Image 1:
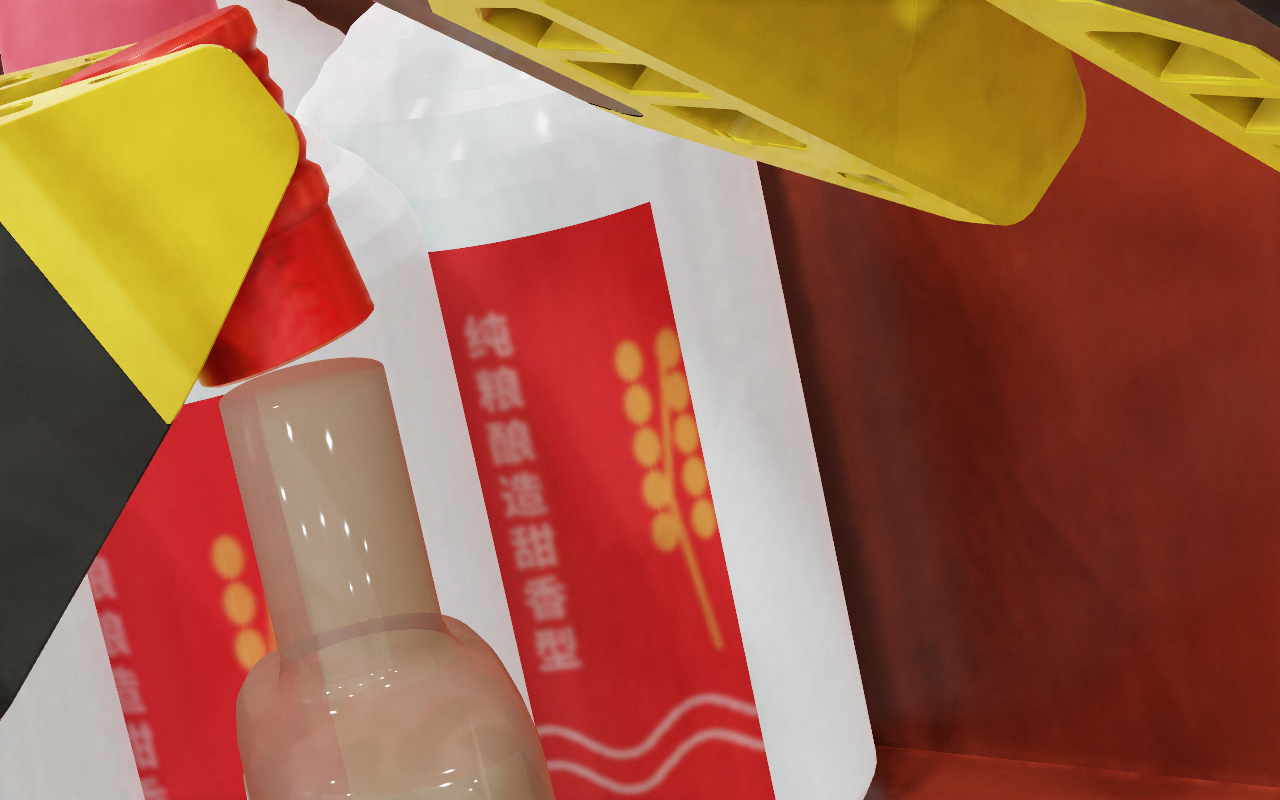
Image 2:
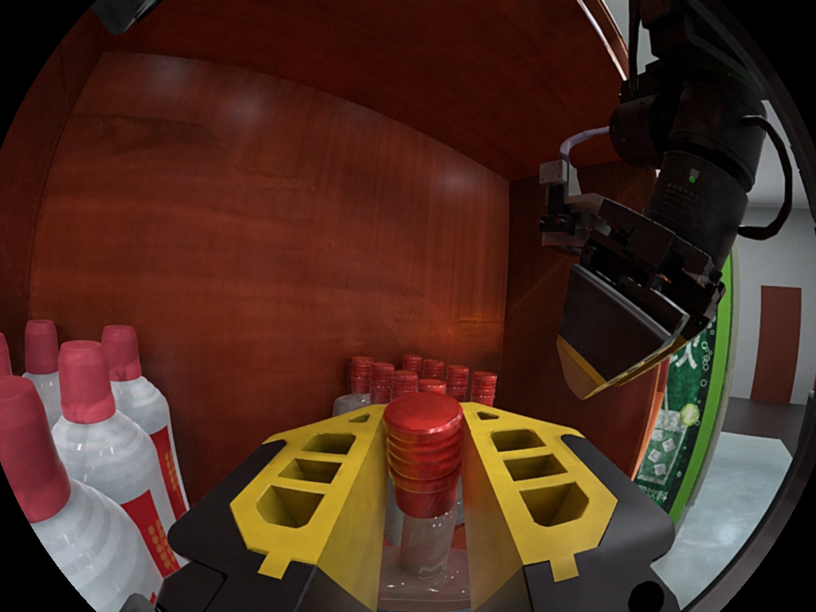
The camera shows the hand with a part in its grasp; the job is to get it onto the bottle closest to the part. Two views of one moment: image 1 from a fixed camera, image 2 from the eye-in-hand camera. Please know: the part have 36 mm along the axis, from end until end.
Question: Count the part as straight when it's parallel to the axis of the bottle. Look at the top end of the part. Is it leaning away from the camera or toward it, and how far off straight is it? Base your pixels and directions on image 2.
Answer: Toward the camera, 12 degrees
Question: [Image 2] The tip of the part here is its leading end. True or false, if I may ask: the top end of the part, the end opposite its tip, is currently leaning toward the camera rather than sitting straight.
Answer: True
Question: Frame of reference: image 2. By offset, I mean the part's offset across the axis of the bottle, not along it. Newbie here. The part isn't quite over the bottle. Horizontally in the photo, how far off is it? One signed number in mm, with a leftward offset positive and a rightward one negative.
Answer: +2 mm
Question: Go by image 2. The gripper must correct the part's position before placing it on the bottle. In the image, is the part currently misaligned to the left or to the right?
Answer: To the left
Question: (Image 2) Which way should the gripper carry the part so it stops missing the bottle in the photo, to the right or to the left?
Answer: It should carry it to the right.
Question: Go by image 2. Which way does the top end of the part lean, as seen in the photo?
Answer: Left
